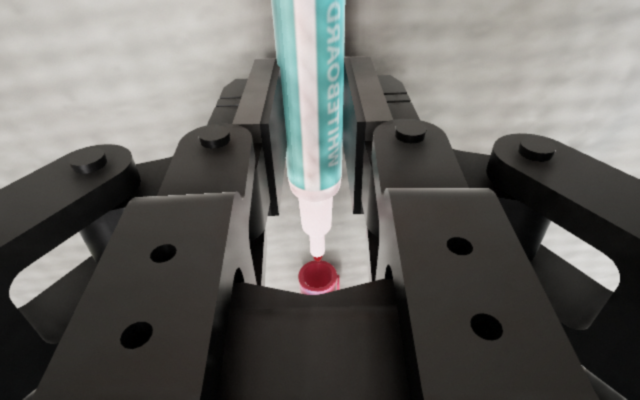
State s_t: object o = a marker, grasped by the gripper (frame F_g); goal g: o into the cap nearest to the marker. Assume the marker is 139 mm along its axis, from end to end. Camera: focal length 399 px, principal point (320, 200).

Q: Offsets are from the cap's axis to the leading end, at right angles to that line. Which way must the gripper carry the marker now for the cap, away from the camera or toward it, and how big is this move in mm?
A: Away from the camera, 2 mm.
